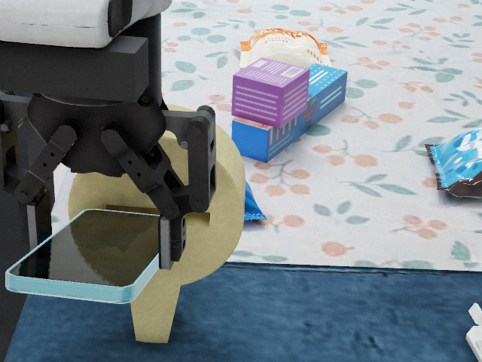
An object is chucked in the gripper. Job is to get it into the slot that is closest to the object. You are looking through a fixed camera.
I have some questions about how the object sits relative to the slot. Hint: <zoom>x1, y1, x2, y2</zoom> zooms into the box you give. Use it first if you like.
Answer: <zoom>0, 112, 250, 362</zoom>
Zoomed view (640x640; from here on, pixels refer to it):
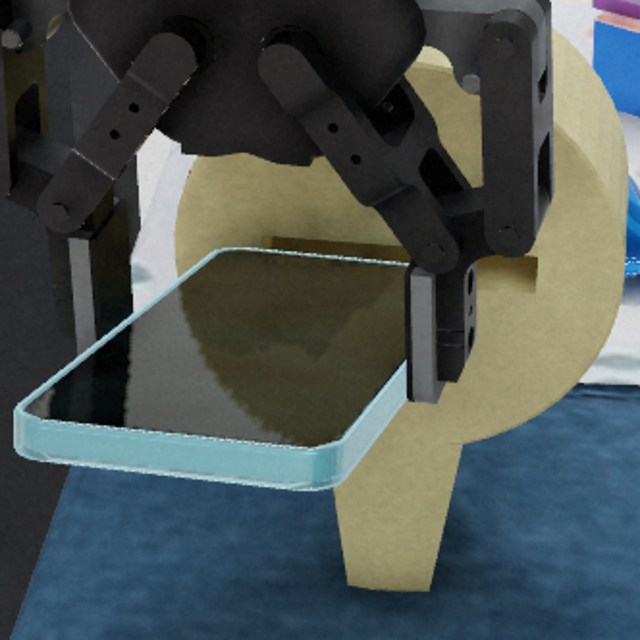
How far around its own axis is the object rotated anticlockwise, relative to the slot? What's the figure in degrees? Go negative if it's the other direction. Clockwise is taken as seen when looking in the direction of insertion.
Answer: 2
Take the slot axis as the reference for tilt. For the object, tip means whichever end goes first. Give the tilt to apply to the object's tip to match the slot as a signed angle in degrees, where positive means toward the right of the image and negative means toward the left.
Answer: -11°
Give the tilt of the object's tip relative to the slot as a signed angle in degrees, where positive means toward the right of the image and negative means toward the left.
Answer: +11°
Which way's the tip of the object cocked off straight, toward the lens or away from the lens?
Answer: Away
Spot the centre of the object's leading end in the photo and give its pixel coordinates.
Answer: [349, 273]
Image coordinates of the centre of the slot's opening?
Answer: [399, 264]
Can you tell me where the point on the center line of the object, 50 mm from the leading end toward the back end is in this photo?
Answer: [299, 323]
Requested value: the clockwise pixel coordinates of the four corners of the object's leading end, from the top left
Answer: [234, 245], [467, 268], [465, 302], [234, 278]
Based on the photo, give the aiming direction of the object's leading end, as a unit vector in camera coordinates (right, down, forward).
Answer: [0.15, -0.22, 0.96]
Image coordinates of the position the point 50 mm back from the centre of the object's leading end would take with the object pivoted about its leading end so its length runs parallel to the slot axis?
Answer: [326, 372]
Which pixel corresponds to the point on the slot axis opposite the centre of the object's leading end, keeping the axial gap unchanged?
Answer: [396, 275]
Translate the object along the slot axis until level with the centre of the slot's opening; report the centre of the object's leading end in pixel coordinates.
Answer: [352, 262]
